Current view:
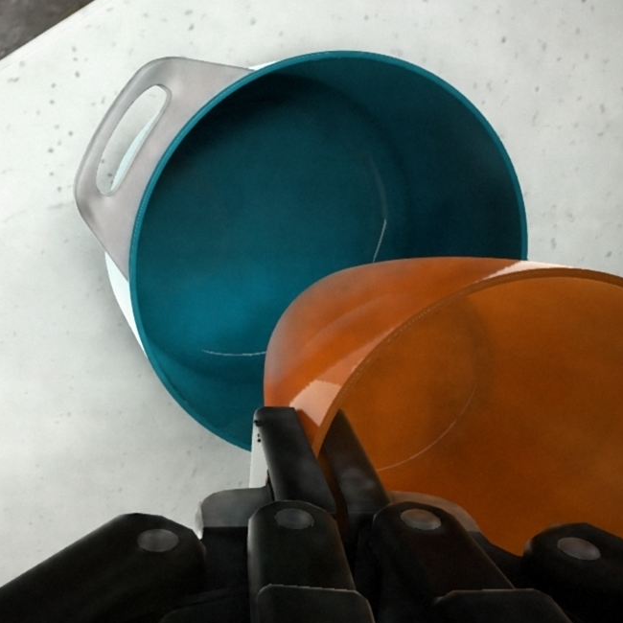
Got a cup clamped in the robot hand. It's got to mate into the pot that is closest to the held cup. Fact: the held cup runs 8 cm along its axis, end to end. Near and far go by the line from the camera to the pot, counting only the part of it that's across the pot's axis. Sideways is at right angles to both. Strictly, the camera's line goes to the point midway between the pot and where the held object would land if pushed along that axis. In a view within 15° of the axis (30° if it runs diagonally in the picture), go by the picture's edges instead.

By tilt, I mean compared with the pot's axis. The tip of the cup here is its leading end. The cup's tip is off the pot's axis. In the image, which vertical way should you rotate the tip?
Down

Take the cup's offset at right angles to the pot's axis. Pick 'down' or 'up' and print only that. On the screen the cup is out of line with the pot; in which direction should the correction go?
up

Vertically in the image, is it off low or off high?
Low

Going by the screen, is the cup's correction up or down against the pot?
The correction is up on the screen.
